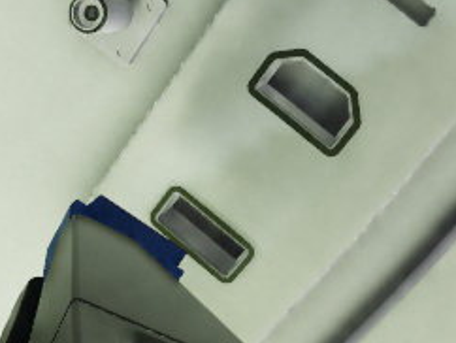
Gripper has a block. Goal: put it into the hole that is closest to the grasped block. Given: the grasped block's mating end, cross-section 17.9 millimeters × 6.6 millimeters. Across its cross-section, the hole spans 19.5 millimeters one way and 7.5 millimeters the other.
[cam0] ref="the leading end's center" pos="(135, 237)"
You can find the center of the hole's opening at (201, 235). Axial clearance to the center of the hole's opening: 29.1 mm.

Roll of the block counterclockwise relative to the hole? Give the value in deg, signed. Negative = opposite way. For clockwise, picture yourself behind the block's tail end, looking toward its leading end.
5

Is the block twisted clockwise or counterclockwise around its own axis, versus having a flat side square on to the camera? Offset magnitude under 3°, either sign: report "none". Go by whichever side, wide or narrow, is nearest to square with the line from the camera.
counterclockwise

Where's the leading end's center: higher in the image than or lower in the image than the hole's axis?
higher

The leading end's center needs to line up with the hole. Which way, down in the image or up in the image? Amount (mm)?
down, 7.7 mm
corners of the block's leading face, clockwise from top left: (100, 193), (187, 252), (168, 280), (84, 223)
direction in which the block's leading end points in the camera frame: [0.40, -0.34, 0.85]
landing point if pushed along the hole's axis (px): (182, 197)
